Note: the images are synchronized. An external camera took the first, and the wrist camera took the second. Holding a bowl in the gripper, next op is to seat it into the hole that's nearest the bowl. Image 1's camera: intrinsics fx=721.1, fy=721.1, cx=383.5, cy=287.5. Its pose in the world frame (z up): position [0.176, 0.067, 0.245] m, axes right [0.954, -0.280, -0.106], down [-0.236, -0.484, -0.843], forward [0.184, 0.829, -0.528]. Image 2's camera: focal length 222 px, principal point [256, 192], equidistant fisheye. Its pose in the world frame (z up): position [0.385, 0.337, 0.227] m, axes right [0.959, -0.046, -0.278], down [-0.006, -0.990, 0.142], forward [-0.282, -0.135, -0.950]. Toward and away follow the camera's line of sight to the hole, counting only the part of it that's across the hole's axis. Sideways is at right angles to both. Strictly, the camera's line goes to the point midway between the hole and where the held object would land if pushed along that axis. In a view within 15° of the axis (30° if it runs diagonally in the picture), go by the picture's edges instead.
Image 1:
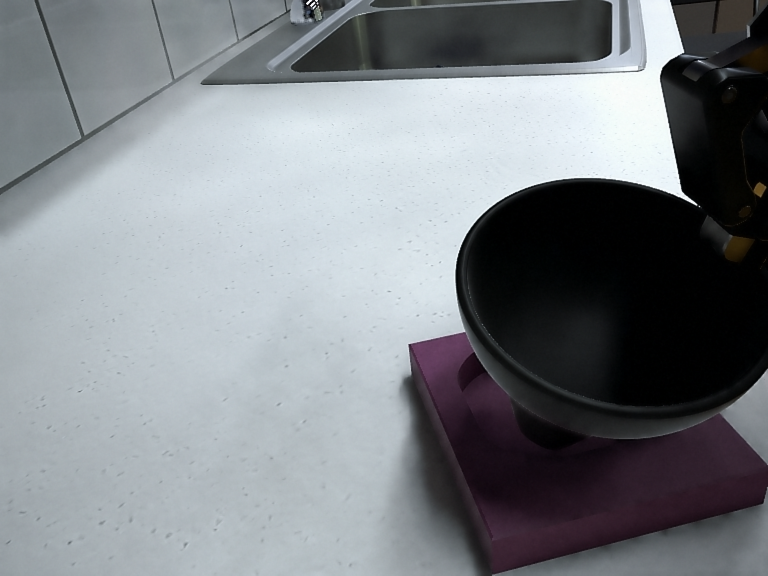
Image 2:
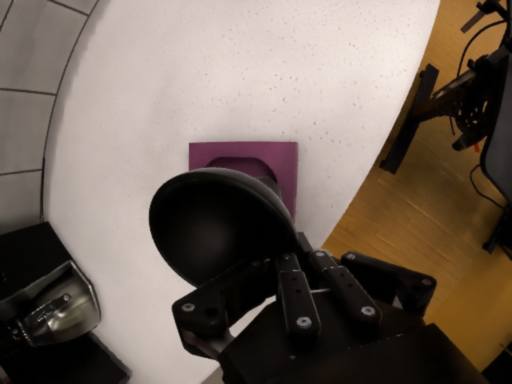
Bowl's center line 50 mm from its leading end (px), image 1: [606, 300]

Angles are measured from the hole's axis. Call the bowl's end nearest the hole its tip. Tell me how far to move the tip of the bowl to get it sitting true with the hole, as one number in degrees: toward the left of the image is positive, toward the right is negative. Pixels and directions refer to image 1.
-9°

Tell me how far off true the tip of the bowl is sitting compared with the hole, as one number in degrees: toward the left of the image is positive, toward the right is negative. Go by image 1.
9°
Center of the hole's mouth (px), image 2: [235, 198]
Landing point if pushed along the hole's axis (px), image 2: [245, 206]

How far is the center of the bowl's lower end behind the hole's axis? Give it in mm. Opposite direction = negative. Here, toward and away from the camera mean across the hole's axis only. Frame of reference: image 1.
-2.3

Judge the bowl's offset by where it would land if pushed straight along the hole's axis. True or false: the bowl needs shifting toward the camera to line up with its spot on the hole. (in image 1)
False
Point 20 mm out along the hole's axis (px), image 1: [555, 353]
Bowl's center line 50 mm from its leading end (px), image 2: [221, 240]

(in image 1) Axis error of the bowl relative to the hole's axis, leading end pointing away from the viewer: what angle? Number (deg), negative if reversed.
15
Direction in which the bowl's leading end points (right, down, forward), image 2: [0.25, -0.43, 0.87]
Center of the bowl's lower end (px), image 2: [240, 208]
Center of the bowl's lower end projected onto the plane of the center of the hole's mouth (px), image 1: [581, 392]
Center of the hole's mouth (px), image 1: [555, 387]
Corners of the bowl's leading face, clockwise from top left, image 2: [203, 169], [281, 177], [276, 244], [209, 232]
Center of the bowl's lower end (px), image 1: [582, 371]
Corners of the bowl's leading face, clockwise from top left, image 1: [483, 319], [630, 300], [695, 431], [526, 456]
